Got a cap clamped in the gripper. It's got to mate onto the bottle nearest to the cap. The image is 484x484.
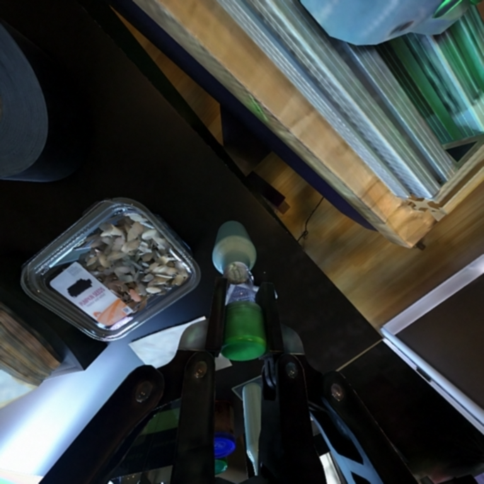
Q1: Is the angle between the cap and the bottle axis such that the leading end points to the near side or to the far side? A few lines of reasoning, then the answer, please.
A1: Leading end at (241, 313)
20 mm back along its center line: (243, 350)
If it were straight, that would be at (245, 344)
The difference has a component of 7.2 px to the far side
At about 1.46 px/mm, that's 7.2 / 1.46 = 4.9 mm
Its tail end leans asin(4.9 / 20) = 14° that way, so its leading end points to the near side
=> near side
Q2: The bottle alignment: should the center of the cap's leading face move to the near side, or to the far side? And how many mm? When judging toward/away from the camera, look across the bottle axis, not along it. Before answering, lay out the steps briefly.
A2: Leading end at (241, 313), bottle at (239, 298)
Gap along the axis ≈ 7.2 mm
Pushed straight on, it lands at (240, 304)
Its miss has a component of 6.4 px to the far side
Scale that way ≈ 1.25 px/mm
Offset = 6.4 / 1.25 = 5.1 mm
=> near side, 5.1 mm
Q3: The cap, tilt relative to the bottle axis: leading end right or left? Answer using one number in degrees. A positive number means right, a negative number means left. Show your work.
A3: Leading end at (241, 313)
20 mm back along its center line: (243, 350)
If it were straight, that would be at (245, 344)
The difference has a component of 2.8 px left
At about 2.02 px/mm, that's 2.8 / 2.02 = 1.4 mm
Its tail end leans asin(1.4 / 20) = 4° that way, so its leading end points right
=> 4
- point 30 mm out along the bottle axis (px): (244, 342)
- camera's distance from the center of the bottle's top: 10.3 cm
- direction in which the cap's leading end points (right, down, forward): [-0.04, -0.54, 0.84]
